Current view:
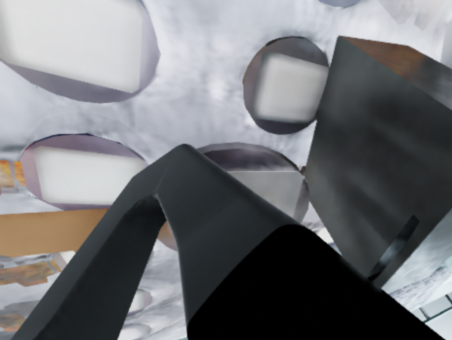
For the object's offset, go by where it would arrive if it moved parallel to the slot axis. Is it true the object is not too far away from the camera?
Yes

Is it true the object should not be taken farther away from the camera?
No

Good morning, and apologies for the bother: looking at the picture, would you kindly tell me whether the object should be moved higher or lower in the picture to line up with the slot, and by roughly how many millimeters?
Lower, by 23.2 mm

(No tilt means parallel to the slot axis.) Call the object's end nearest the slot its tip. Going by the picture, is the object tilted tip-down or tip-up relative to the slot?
tip-down

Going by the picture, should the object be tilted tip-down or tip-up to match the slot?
tip-up

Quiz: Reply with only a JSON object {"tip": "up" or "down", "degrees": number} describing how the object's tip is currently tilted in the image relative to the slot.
{"tip": "down", "degrees": 4}

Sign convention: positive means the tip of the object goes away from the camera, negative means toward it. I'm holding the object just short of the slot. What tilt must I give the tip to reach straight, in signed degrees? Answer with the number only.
3

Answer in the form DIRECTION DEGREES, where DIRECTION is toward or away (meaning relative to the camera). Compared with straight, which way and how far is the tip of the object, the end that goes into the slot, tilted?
toward 3
